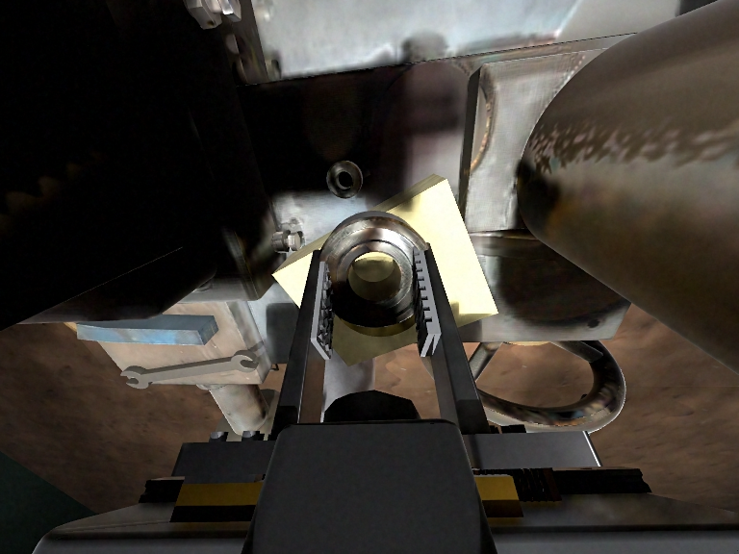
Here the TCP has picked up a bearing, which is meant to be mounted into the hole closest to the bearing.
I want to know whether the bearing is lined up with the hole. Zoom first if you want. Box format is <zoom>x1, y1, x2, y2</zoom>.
<zoom>230, 130, 520, 420</zoom>
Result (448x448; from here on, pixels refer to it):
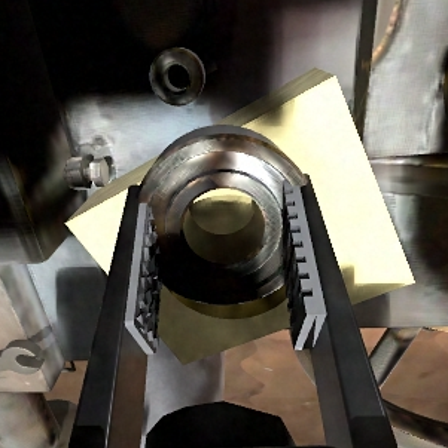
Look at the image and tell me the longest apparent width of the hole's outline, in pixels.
149 px
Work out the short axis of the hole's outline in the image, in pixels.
124 px
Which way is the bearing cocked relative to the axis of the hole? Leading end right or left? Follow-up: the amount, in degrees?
left, 3.6 degrees
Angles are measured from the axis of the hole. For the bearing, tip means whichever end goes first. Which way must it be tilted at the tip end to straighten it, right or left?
right
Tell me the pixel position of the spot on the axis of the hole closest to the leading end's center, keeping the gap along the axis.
x=229, y=268
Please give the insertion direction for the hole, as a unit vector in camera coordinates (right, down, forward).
[0.06, -0.47, 0.88]
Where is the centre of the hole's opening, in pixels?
x=229, y=263
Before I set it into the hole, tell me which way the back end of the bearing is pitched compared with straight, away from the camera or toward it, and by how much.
Toward the camera by 6.1°
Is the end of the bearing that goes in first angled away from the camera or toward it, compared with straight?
away
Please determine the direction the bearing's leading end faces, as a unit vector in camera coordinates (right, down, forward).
[-0.01, -0.37, 0.93]
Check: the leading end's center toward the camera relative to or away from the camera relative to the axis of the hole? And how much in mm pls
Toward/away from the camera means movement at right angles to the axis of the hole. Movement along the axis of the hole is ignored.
toward, 25.1 mm
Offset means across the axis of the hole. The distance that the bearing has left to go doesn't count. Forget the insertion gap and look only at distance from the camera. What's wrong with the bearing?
Too close to the camera.
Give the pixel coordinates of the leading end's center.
x=222, y=203
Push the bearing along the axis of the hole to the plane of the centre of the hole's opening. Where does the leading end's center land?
x=222, y=199
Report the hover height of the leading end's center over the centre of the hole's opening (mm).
3.3 mm
